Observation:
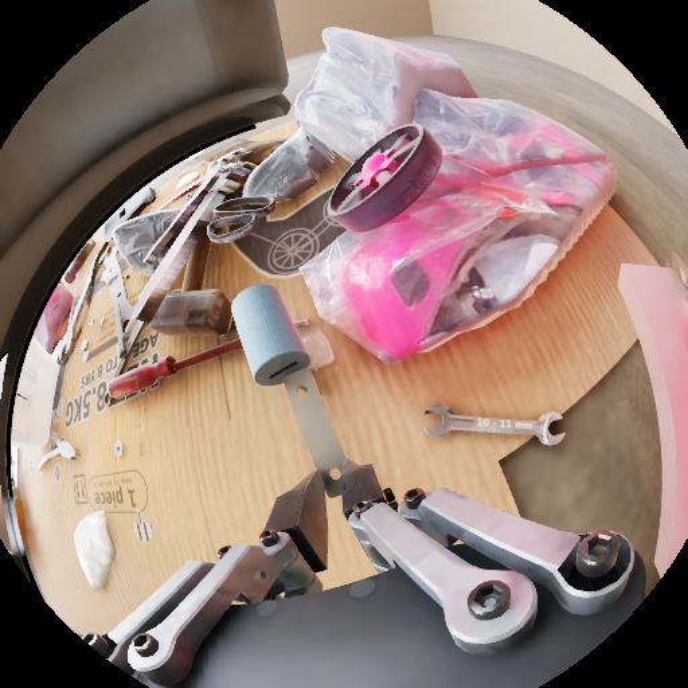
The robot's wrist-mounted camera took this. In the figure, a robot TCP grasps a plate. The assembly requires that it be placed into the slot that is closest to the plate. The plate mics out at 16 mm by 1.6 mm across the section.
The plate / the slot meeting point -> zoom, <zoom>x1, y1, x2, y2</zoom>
<zoom>220, 330, 360, 470</zoom>
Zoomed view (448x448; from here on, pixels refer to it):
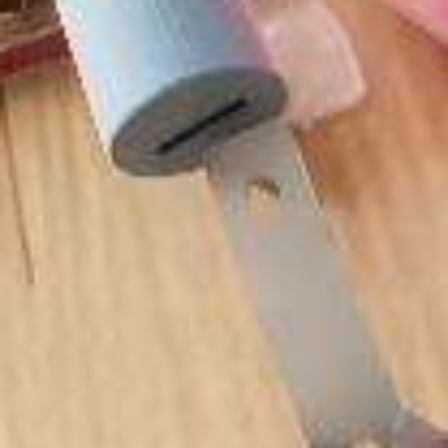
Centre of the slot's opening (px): (200,127)
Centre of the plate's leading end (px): (241,135)
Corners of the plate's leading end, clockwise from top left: (198,152), (282,115), (285,117), (201,154)
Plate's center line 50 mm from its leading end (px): (352,418)
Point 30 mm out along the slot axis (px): (271,286)
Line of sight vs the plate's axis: 71°
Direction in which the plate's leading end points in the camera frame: [-0.38, -0.85, 0.36]
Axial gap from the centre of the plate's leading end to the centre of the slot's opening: 3.5 mm
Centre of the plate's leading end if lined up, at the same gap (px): (207,144)
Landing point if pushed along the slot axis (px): (233,118)

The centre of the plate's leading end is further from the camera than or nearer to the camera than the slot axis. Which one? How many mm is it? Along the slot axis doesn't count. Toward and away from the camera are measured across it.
Further, 1.9 mm

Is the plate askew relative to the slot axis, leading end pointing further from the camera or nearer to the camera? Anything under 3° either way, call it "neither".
Nearer

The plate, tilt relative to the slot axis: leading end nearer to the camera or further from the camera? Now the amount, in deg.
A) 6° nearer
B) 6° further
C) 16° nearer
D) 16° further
A

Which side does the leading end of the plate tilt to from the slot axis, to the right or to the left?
Right

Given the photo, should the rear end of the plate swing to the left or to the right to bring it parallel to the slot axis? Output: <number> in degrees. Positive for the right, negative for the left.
4
